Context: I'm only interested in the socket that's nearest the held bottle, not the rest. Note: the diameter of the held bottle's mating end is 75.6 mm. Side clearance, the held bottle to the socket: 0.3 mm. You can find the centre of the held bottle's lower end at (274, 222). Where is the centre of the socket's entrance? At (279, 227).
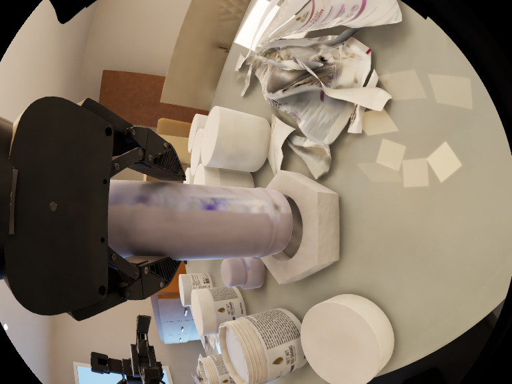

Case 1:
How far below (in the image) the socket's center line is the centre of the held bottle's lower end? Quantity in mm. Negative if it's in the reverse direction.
-6.6

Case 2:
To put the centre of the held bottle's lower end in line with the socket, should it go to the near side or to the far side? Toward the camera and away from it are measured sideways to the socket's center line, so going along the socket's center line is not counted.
near side

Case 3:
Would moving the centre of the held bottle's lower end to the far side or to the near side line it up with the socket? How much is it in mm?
5.5 mm to the near side

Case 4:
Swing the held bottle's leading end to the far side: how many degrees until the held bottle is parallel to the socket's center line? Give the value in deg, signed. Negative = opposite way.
0

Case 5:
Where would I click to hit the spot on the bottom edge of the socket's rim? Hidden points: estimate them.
(280, 261)

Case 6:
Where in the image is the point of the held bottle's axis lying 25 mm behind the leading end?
(255, 222)

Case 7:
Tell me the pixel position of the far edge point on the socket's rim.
(262, 227)

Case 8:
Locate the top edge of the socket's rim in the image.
(279, 194)

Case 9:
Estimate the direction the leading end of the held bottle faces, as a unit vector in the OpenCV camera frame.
[0.87, 0.07, 0.49]

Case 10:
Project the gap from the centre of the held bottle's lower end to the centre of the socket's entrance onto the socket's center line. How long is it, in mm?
3.3 mm

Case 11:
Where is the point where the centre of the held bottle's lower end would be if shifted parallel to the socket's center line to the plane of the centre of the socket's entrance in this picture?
(276, 222)

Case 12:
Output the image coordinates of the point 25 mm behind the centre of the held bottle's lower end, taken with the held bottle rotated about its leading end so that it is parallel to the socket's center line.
(255, 222)
